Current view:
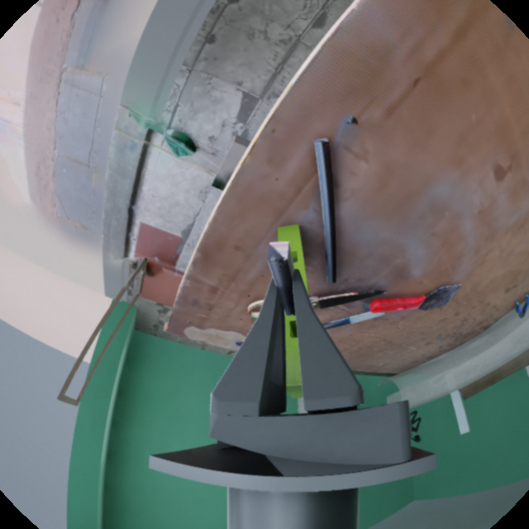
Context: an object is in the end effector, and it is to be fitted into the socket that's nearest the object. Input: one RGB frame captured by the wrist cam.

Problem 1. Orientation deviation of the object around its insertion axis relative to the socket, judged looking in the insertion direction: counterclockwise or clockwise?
clockwise

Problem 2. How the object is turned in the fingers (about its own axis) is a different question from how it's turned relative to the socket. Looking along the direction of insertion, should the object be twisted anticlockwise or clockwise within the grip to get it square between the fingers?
anticlockwise

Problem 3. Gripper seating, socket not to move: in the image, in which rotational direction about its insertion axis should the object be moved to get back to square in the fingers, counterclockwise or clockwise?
Counterclockwise

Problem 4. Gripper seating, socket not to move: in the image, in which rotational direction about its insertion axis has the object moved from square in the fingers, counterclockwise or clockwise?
Clockwise

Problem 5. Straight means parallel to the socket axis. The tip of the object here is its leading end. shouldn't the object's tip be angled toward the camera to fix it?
yes

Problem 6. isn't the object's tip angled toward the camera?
no
